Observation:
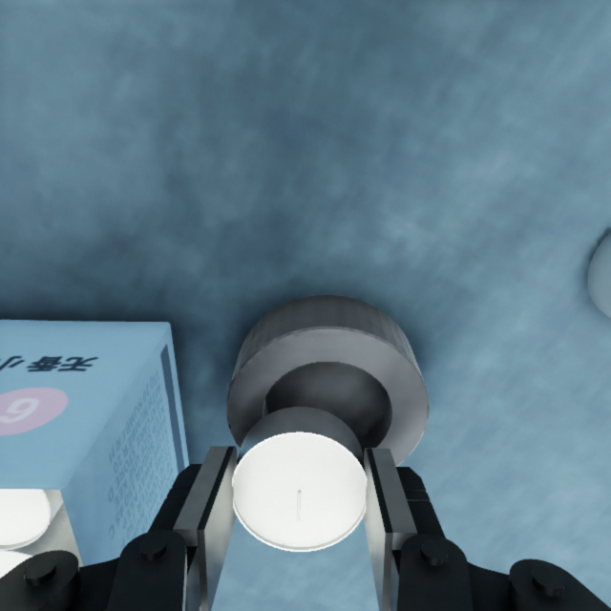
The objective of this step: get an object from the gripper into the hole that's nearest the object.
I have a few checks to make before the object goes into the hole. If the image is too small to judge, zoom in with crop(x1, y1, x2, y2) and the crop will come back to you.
crop(230, 270, 540, 580)
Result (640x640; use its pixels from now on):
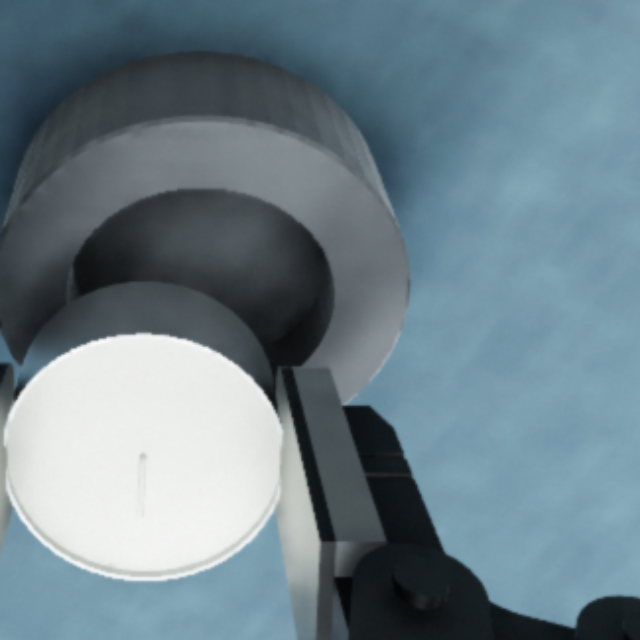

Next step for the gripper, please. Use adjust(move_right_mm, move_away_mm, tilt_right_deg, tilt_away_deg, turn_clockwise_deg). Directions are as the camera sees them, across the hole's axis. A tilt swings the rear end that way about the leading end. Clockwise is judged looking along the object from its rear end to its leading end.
adjust(8.0, -12.8, 0, 11, 0)
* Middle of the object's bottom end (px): [146, 396]
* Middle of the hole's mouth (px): [200, 301]
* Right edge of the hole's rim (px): [334, 302]
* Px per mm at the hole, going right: 6.7
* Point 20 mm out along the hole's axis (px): [204, 402]
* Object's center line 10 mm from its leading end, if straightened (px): [144, 449]
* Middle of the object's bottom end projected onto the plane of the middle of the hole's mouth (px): [147, 367]
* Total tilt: 11°
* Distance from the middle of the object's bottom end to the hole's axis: 15 mm
